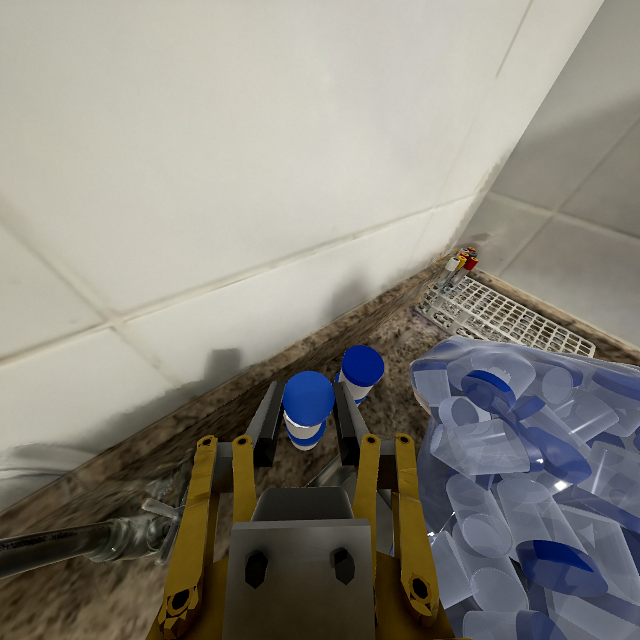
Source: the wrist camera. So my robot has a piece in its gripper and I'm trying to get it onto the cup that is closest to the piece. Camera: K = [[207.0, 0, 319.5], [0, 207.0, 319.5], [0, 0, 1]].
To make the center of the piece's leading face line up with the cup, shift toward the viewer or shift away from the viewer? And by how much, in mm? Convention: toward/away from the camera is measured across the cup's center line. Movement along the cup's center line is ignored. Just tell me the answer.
toward, 0.6 mm
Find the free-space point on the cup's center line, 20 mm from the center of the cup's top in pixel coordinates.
(305, 394)
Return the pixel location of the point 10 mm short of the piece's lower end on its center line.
(308, 395)
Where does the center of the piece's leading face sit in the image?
(308, 398)
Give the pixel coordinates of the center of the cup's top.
(304, 403)
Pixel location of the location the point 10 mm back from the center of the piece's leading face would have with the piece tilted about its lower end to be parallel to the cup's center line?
(309, 394)
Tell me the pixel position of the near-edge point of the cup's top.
(302, 426)
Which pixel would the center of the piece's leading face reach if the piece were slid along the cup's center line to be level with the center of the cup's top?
(308, 402)
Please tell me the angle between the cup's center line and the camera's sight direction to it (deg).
19°
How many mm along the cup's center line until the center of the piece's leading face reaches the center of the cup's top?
Can't tell exactly from this far: about 0 to 16 mm. A closer look would help.
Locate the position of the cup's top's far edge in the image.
(306, 382)
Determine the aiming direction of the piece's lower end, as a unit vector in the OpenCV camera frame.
[-0.05, 0.61, 0.79]
